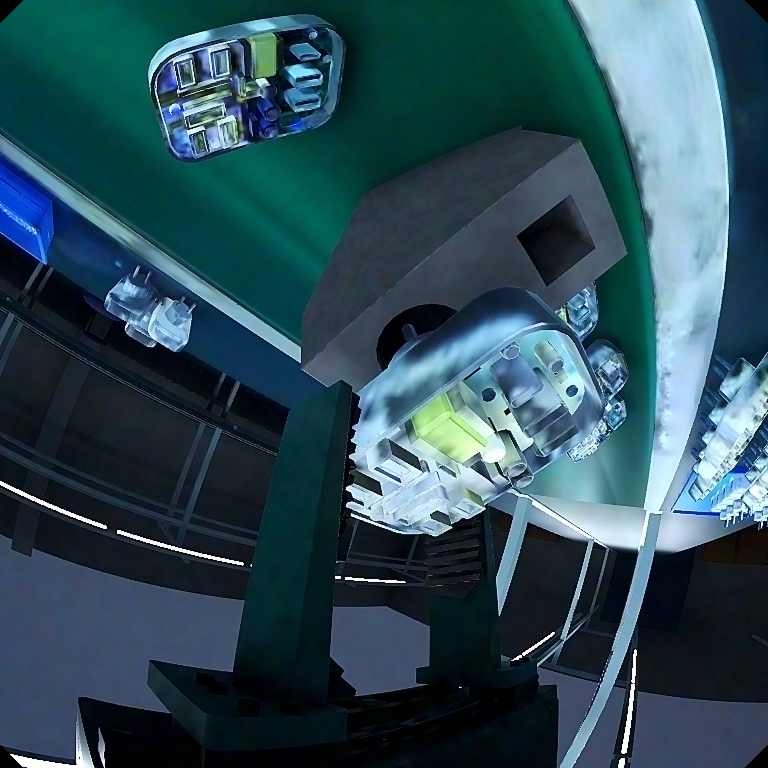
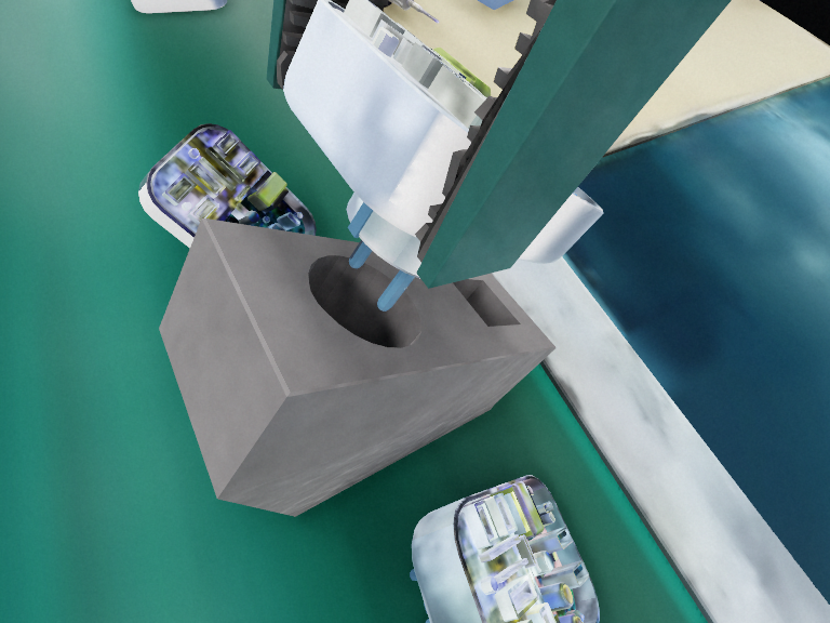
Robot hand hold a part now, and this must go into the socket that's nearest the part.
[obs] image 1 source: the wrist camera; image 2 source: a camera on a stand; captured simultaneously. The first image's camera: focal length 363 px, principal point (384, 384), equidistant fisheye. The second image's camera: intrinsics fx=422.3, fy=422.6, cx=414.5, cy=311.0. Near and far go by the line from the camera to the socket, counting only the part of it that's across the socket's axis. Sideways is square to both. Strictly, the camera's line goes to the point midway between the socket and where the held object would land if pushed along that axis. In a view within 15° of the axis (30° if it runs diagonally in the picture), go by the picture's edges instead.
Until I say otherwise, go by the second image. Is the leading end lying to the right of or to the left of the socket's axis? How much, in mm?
2.6 mm left

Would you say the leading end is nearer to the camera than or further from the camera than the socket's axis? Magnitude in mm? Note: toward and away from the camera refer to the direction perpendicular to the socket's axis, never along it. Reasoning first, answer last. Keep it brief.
The second image: leading end at (366, 286), socket at (368, 298)
The first image: leading end at (421, 341), socket at (425, 347)
Let g be the gap along the axis, d the offset away from the second image's camera, and s the offset to the right in the second image
s ≈ -2.6 mm
In the second image it looks 2.7 mm out along the axis: 0.86 g + 0.51 d + 0.01 s = 2.7
In the first image it looks -2.7 mm out along the axis: 0.62 g - 0.65 d + 0.44 s = -2.7
Solving: g = 1.1 mm, d = 3.5 mm
Final answer: 3.5 mm further

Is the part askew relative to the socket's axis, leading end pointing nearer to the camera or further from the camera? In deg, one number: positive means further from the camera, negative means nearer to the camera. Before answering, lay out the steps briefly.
If it were straight, the part would be seen about 60° from end-on
It's seen about 61° from end-on
Its tail end leans 61 - 60 = 1° further from the camera, so its leading end points nearer to the camera
Final answer: -1

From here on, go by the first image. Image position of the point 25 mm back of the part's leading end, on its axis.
(439, 381)

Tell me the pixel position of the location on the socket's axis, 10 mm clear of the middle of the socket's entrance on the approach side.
(431, 362)

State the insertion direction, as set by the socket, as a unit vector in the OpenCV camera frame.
[-0.16, -0.64, 0.75]

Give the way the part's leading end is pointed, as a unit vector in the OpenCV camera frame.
[-0.17, -0.64, 0.75]

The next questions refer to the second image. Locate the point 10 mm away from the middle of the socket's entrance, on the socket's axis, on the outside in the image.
(384, 275)

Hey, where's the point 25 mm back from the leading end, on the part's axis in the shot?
(410, 225)

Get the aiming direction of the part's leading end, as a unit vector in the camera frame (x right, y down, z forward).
[-0.56, 0.68, 0.47]

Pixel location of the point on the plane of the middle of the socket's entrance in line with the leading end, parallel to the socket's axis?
(364, 289)

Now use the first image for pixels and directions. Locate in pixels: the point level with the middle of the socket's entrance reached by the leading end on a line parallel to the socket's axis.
(421, 339)
